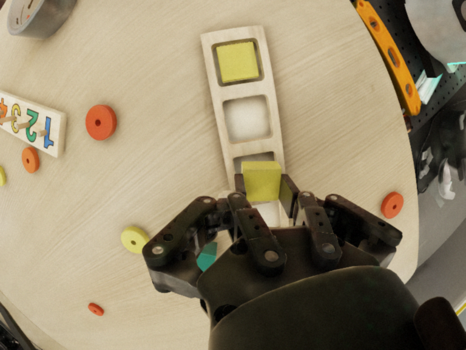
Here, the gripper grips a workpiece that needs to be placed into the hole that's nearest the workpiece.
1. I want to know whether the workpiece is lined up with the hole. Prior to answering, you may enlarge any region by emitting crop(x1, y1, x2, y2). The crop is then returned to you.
crop(200, 120, 300, 220)
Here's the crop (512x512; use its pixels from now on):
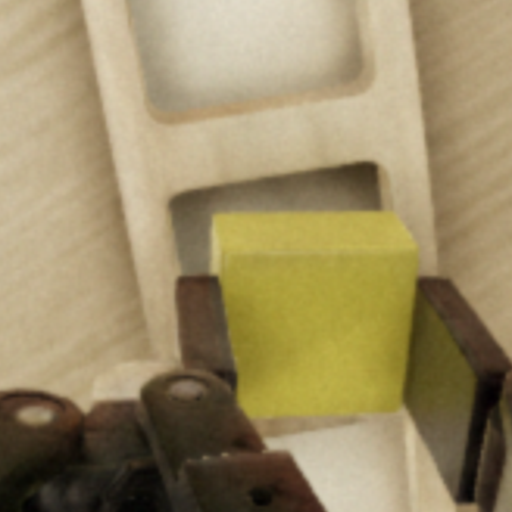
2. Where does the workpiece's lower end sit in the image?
[300, 293]
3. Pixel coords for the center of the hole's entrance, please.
[290, 280]
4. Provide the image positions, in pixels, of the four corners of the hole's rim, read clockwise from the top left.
[162, 194], [387, 158], [408, 360], [199, 394]
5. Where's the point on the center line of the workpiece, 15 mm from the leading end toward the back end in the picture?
[315, 331]
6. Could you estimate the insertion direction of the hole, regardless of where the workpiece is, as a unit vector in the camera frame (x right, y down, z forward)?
[-0.01, -0.35, 0.94]
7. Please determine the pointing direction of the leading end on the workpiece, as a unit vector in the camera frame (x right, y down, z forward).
[-0.05, -0.41, 0.91]
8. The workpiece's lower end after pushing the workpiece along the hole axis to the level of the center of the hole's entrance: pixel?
[297, 283]
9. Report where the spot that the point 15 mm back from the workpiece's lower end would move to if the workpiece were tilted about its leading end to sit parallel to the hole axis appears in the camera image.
[311, 326]
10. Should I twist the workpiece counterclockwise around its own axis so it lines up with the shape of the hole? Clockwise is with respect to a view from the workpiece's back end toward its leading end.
yes
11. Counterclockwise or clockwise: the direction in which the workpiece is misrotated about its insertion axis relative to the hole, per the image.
clockwise
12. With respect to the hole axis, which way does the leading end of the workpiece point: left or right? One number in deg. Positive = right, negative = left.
-1
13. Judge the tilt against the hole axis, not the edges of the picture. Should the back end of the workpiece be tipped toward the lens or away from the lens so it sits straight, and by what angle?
Toward the lens, 4°
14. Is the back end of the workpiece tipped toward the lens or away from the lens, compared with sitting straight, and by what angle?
Away from the lens, 4°
